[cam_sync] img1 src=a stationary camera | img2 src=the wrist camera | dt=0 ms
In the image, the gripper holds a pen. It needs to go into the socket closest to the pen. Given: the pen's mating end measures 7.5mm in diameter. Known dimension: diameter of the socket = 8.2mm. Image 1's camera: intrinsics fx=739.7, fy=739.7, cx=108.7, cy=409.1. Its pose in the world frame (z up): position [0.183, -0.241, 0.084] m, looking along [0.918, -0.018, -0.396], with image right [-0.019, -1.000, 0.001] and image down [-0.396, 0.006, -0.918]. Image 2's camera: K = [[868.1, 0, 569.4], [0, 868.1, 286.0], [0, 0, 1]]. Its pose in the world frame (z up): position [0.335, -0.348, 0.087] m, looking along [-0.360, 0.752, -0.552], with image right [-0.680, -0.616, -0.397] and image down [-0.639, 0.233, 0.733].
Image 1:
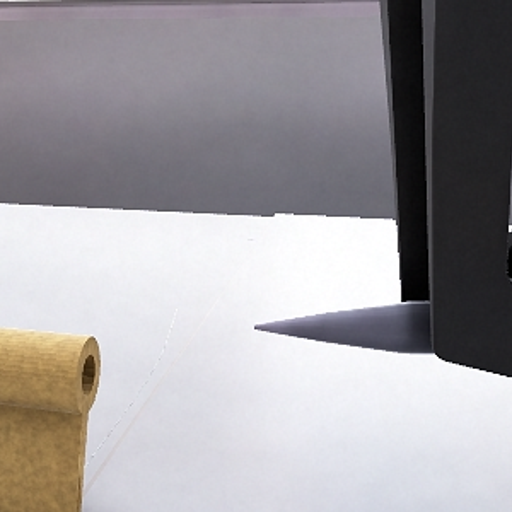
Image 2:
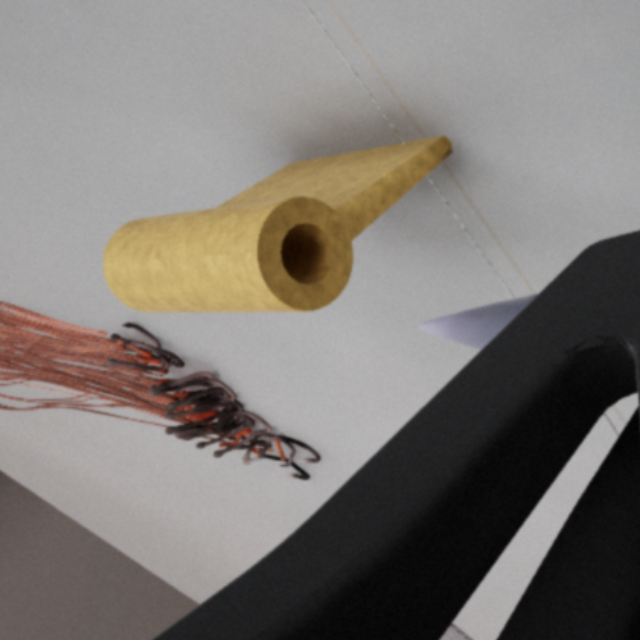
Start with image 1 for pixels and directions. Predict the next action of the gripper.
Tilt the pen's tail end 5° toward the bottom of the picture, pivoting on its leading end. Move the pen 12 mm toward the bottom of the picture and 4 mm further from the camera. Then slide it straight in.

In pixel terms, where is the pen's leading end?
(253,327)

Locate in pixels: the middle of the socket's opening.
(88,375)

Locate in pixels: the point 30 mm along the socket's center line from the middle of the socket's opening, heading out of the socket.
(242,392)

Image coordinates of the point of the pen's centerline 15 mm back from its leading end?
(341,327)

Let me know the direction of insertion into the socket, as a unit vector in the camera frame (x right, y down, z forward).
[-0.96, -0.12, 0.27]

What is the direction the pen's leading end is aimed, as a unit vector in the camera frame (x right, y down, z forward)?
[-0.97, -0.03, 0.25]

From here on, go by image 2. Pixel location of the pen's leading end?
(421,326)

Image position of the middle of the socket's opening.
(307,253)

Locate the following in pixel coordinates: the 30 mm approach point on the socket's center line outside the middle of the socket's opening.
(469,241)

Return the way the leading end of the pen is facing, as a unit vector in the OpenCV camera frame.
[-0.74, 0.01, 0.67]

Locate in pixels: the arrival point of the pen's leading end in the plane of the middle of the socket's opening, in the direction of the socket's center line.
(251,324)

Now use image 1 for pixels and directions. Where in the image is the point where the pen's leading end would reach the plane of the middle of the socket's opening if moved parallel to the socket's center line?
(88,312)

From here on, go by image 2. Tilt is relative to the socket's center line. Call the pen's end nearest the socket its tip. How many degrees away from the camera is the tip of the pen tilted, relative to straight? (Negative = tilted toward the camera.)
5°

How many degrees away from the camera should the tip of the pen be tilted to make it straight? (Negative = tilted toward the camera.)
-5°
